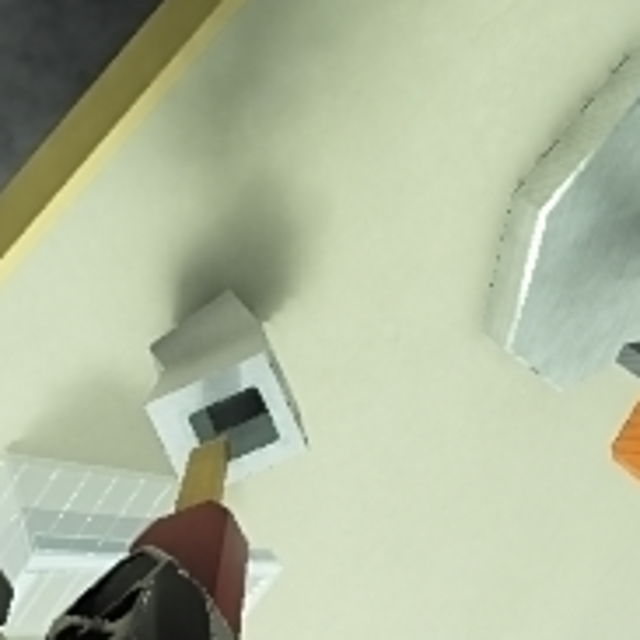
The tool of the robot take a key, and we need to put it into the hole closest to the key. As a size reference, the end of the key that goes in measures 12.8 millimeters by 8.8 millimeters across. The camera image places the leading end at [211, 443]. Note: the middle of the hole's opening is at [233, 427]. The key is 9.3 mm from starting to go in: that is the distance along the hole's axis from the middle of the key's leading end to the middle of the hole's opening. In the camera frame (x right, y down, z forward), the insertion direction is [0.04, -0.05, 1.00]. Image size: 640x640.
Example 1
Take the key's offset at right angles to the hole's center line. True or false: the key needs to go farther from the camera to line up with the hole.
False
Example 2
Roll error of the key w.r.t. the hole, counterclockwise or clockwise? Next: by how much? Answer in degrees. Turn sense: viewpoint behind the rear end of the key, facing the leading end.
counterclockwise, 1°
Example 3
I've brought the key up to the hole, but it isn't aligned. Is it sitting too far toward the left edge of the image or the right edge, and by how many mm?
The left edge, 4.5 mm
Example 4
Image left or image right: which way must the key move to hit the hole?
Image right
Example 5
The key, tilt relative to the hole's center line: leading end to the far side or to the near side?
near side
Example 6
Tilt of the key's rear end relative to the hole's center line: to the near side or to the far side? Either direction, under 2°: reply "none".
far side
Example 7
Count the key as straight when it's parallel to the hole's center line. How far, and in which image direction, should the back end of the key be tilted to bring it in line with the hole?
2° to the right
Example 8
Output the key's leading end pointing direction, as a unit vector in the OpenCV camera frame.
[0.10, -0.30, 0.95]
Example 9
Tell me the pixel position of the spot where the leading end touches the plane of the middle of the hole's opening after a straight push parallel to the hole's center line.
[213, 431]
